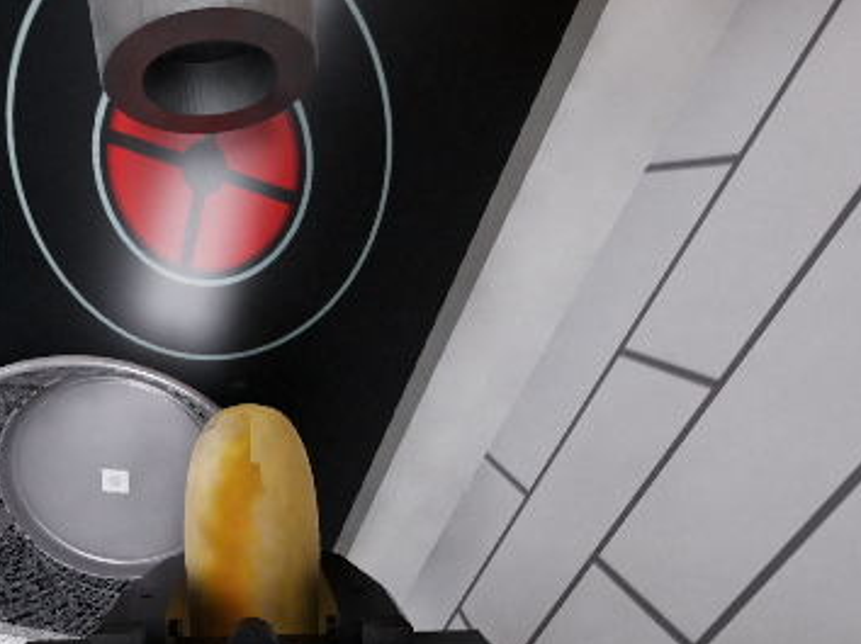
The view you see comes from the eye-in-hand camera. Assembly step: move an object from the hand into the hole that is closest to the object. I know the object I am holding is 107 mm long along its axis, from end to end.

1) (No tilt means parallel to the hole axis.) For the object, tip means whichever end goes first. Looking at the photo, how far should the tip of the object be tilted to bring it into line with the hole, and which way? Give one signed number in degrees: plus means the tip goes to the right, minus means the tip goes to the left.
-5°
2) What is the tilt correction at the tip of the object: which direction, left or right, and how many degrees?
Left, 5°
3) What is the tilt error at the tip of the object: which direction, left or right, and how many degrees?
Right, 5°
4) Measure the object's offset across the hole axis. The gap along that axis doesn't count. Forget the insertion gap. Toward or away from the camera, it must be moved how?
Toward the camera
